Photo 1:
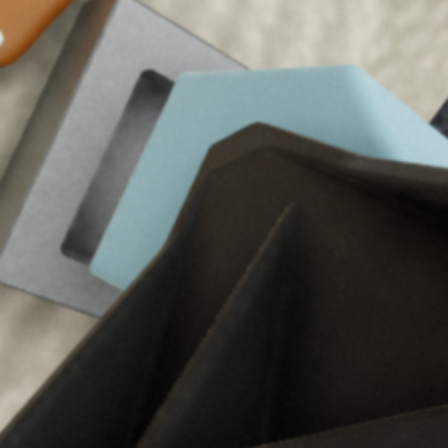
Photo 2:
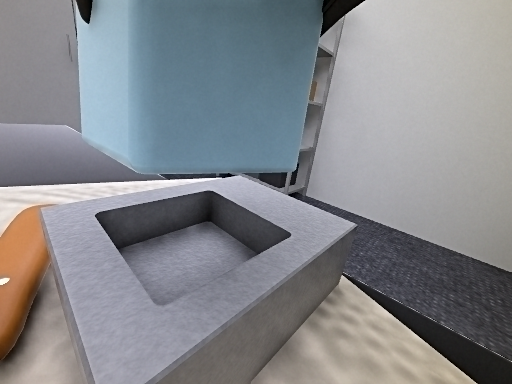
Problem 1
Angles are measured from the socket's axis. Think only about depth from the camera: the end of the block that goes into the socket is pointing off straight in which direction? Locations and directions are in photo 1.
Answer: Toward the camera
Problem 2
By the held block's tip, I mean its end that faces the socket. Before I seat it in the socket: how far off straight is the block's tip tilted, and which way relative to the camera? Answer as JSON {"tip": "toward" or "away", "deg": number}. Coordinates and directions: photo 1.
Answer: {"tip": "toward", "deg": 6}
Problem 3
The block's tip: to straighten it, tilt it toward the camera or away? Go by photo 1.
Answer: Away, by 6°.
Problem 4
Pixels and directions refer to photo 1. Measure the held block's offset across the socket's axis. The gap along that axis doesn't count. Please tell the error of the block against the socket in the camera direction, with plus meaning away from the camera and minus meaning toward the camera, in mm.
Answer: -3.2 mm
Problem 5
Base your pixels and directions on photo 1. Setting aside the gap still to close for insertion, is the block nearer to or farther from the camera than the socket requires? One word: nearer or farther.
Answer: nearer
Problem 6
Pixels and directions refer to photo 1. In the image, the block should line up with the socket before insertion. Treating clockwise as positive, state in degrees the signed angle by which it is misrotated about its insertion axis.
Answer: +2°
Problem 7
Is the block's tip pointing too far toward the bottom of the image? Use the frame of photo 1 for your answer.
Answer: Yes
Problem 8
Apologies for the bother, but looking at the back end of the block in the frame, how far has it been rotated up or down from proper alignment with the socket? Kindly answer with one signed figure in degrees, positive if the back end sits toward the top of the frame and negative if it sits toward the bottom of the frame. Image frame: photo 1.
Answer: +4°
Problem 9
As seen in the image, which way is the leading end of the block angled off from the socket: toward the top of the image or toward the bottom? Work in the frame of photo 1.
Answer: bottom
